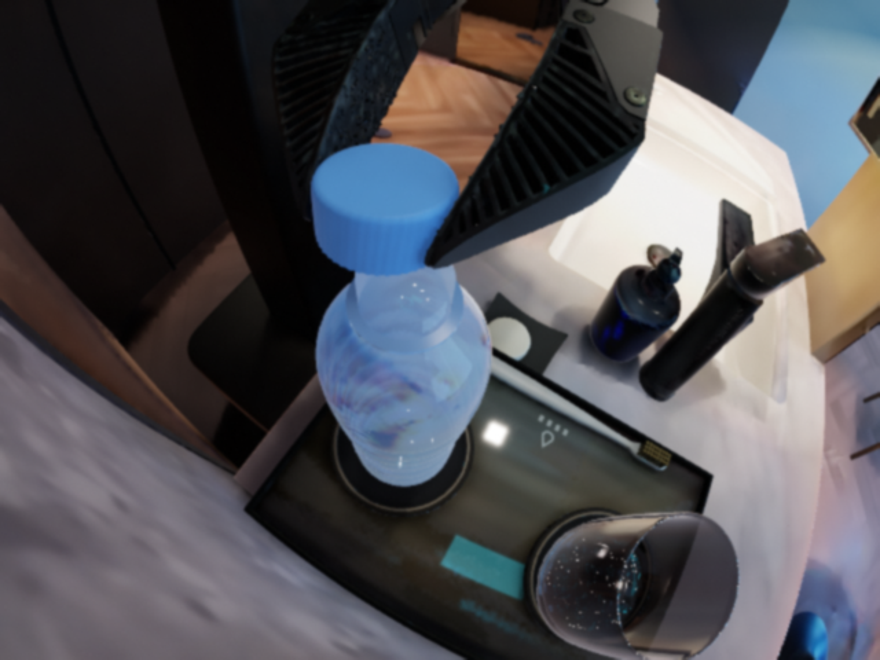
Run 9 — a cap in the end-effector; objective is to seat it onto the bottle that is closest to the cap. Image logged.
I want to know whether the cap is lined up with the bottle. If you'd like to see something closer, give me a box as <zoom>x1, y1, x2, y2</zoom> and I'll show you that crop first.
<zoom>240, 130, 450, 340</zoom>
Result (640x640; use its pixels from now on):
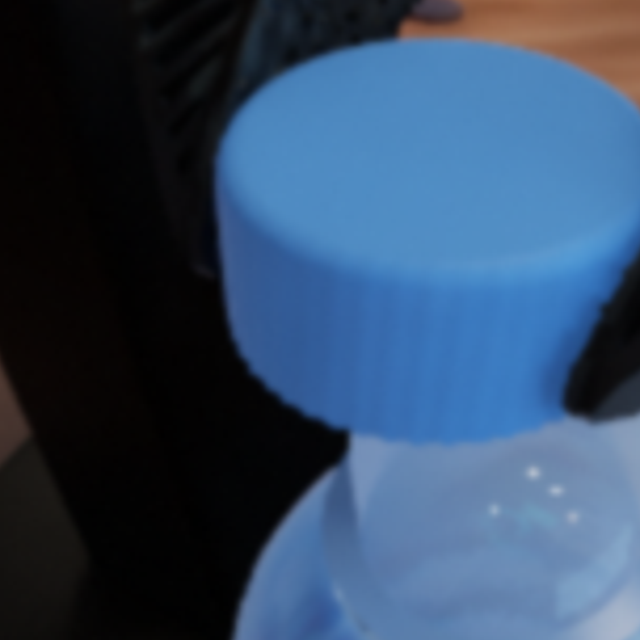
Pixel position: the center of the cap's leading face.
(436, 296)
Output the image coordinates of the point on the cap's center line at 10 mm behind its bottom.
(442, 183)
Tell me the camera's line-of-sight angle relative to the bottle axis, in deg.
38
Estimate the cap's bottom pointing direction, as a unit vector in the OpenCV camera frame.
[-0.13, 0.59, 0.80]
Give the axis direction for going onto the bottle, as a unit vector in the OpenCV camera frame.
[-0.08, 0.51, 0.86]
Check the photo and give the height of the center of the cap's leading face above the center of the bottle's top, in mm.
15
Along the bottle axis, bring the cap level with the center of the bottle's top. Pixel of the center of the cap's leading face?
(441, 420)
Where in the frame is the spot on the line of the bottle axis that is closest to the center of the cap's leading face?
(507, 319)
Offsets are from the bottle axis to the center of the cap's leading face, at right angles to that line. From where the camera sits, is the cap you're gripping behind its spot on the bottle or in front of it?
Behind
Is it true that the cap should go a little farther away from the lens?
No
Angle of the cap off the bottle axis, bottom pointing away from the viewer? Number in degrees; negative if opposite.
-6
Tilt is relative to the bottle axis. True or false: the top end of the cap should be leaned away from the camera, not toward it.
False
